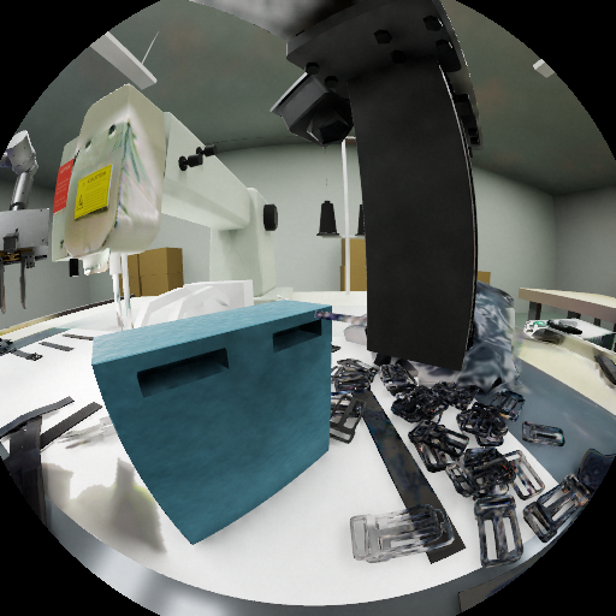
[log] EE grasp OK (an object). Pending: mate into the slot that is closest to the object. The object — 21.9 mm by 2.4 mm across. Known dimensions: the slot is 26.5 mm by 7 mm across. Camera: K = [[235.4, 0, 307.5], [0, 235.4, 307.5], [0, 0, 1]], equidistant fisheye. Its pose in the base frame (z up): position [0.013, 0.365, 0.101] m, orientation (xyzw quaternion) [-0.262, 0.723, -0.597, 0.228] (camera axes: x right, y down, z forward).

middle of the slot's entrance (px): (299, 334)
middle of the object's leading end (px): (329, 315)
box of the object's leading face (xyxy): [311, 310, 344, 319]
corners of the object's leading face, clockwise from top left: (312, 310), (344, 314), (343, 319), (311, 317)
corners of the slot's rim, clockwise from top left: (272, 333), (321, 318), (321, 335), (273, 353)
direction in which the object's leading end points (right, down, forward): [-0.76, -0.11, 0.64]
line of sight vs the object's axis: 56°
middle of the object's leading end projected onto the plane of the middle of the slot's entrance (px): (317, 313)
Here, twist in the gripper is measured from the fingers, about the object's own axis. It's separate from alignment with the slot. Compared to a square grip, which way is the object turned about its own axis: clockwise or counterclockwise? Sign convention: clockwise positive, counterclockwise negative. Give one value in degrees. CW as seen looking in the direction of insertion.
15
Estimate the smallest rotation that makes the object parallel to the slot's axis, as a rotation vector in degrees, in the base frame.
[0, 0, 0]
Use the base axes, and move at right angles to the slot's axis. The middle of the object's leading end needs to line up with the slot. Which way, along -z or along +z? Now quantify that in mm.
-z, 6 mm
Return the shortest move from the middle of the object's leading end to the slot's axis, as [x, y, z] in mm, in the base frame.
[0.0, 10.3, -6.1]
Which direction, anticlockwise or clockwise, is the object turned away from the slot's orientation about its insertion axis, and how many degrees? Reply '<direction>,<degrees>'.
clockwise,14
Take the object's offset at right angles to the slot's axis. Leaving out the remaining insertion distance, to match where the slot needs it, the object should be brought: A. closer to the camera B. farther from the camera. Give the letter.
A
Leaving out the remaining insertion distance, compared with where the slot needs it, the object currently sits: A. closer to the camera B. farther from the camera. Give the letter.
B
